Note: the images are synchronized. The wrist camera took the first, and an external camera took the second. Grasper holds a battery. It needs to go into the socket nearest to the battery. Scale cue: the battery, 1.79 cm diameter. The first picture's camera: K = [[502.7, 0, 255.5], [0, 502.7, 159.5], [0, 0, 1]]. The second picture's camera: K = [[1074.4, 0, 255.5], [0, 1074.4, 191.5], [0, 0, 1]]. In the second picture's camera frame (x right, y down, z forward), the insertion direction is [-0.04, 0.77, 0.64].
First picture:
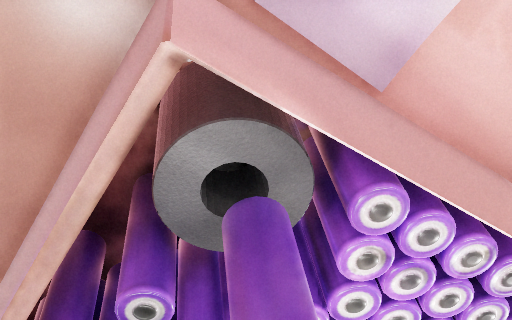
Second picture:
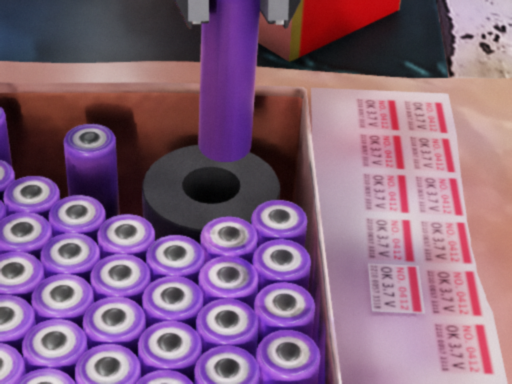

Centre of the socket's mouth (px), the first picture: [234, 191]
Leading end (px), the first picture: [255, 222]
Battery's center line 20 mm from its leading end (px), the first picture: [265, 274]
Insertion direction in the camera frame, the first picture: [-0.12, -0.53, 0.84]
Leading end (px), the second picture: [224, 147]
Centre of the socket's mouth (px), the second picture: [211, 184]
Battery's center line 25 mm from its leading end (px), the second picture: [227, 86]
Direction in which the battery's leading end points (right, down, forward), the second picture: [-0.06, 0.78, 0.63]
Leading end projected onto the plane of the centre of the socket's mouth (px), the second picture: [223, 188]
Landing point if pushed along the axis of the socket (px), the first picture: [248, 183]

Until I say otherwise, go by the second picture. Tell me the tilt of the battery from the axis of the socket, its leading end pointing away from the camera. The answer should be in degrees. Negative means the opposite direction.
-1

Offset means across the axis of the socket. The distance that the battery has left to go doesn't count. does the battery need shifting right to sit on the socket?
no

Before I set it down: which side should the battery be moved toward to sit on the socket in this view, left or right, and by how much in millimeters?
Left, 4.3 millimeters

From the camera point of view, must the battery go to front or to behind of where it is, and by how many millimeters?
To behind, 1.9 mm

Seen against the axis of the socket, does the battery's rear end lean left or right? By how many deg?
1 degree right
